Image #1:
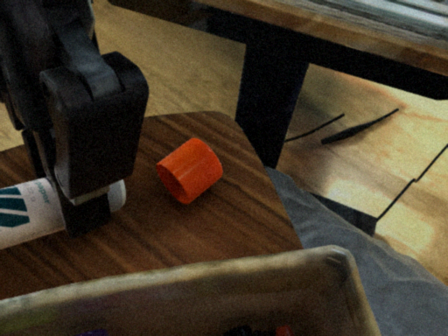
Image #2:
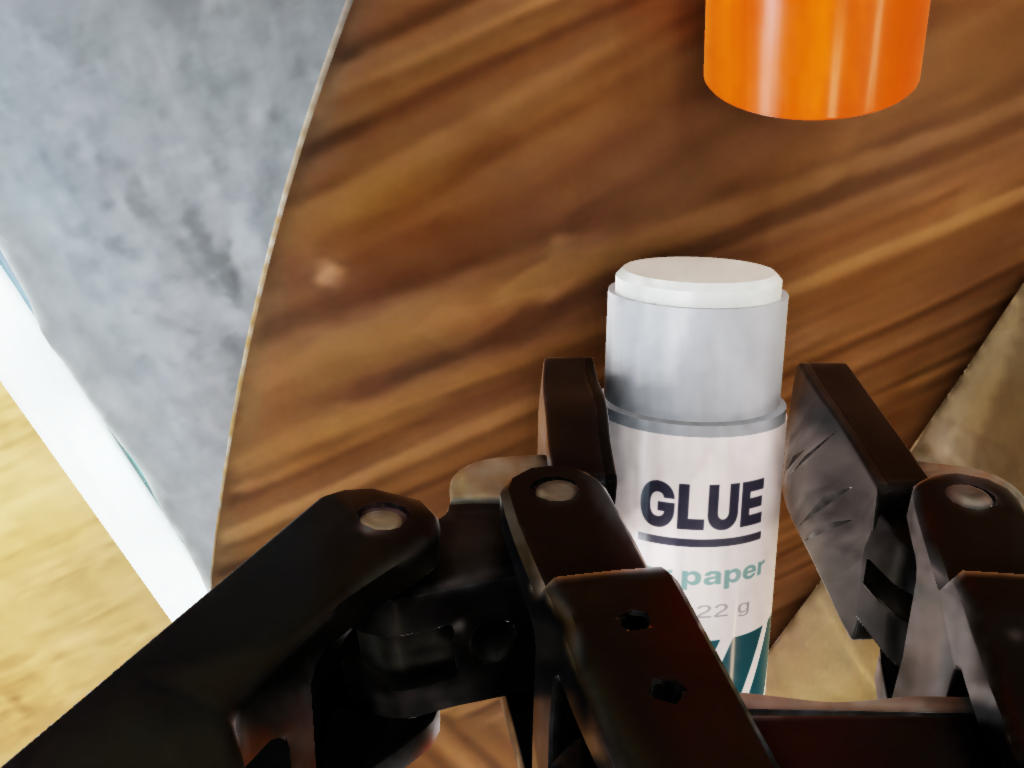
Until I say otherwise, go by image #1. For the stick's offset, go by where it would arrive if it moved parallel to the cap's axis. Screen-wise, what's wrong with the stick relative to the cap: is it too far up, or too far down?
It's too far up on the screen.

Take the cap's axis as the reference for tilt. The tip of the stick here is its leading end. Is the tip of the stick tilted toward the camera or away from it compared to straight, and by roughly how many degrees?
Away from the camera, 12.8°

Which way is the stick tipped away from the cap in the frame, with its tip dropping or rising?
dropping

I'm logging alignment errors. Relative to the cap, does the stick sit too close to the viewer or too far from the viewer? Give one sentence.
It sits too far from the viewer.

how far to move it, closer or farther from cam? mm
closer, 4 mm
